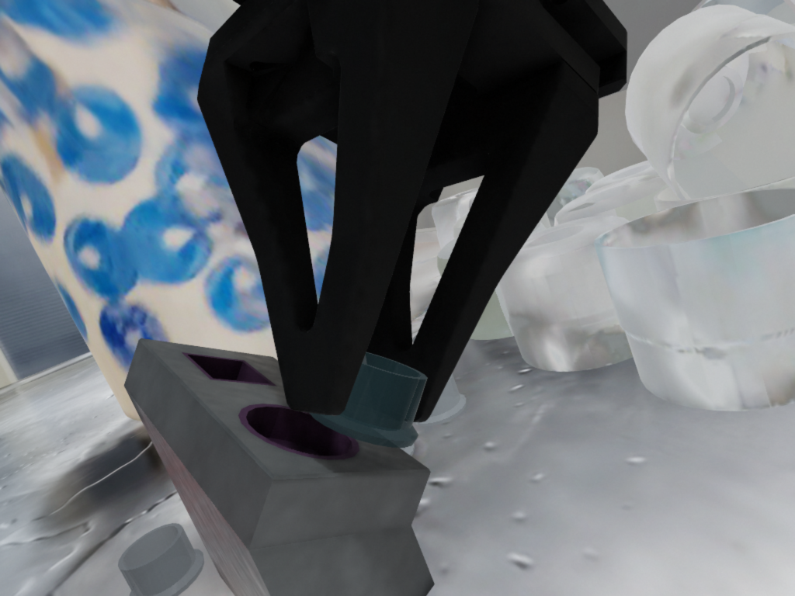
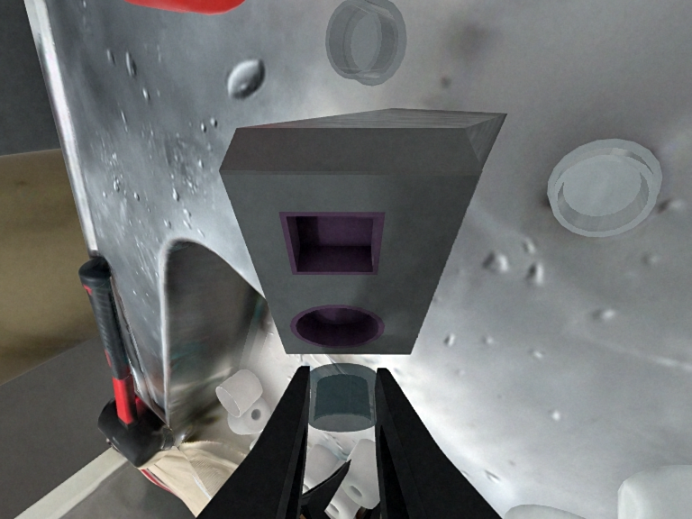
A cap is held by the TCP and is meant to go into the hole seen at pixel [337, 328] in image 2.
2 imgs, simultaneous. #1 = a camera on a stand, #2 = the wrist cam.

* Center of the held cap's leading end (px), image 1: (361, 424)
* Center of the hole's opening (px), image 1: (300, 429)
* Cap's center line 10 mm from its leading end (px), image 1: (376, 377)
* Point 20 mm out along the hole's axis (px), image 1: (330, 344)
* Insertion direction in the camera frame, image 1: [-0.33, 0.94, 0.06]
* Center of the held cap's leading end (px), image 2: (342, 377)
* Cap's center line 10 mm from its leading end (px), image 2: (342, 412)
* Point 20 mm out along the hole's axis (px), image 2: (335, 401)
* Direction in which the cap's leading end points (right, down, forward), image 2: [-0.01, -0.75, 0.67]
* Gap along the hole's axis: 8.7 mm
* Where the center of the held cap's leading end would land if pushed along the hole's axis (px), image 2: (342, 351)
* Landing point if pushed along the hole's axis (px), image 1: (347, 464)
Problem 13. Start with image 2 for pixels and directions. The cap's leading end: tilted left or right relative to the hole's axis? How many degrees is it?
Left, 1°
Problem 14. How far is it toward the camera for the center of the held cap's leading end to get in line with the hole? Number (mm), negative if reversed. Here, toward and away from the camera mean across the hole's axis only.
15.7
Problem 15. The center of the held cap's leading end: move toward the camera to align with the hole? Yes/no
Yes
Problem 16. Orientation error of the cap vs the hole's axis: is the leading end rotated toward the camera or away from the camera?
Away
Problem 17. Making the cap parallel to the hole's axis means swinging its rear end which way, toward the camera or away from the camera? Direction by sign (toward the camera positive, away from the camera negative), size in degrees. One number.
-3
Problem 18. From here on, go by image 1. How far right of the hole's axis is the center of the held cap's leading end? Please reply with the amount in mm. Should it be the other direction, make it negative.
11.7
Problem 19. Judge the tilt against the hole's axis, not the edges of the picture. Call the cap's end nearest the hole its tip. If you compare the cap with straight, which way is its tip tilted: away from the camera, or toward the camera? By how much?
Toward the camera, 3 degrees
